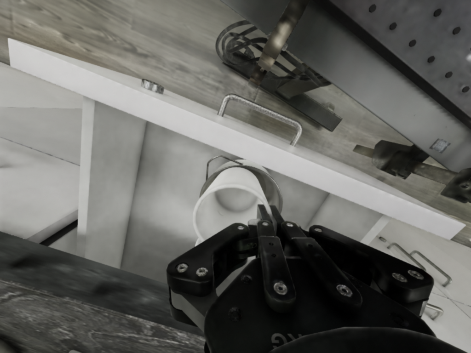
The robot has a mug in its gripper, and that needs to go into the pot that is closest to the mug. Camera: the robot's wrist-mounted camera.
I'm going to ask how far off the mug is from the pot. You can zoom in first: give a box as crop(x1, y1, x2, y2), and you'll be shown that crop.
crop(170, 80, 360, 270)
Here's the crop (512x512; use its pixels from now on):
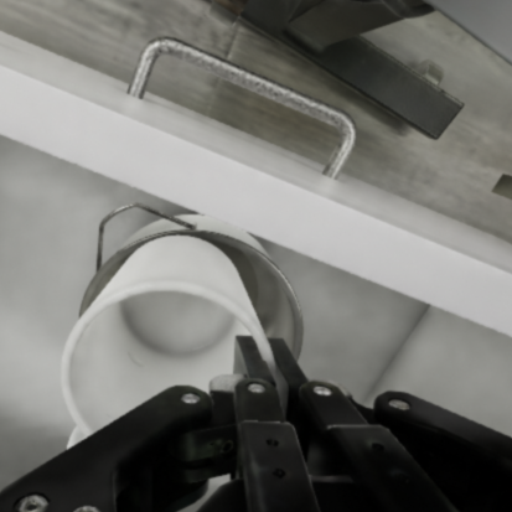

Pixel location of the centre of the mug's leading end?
(179, 297)

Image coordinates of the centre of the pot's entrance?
(189, 337)

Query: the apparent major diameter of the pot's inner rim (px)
210 px

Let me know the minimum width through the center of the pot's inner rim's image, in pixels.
182 px

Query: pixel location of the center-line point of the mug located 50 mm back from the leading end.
(173, 340)

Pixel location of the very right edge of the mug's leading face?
(242, 302)

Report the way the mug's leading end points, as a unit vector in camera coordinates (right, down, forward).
[0.05, -0.27, 0.96]

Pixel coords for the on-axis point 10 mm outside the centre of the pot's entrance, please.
(188, 347)

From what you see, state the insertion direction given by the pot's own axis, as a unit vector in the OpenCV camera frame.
[0.05, -0.36, 0.93]

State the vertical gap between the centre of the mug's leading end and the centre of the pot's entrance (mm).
5.1 mm

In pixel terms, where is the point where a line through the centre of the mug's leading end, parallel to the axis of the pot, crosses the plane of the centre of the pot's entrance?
(179, 292)

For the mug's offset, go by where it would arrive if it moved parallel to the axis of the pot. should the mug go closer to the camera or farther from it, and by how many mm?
farther from the camera, 26.0 mm

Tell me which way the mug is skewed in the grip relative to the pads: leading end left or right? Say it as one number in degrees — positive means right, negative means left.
3

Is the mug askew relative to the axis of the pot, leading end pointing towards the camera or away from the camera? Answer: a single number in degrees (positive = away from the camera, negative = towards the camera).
5

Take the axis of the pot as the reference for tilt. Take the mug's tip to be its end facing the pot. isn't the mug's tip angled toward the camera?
no
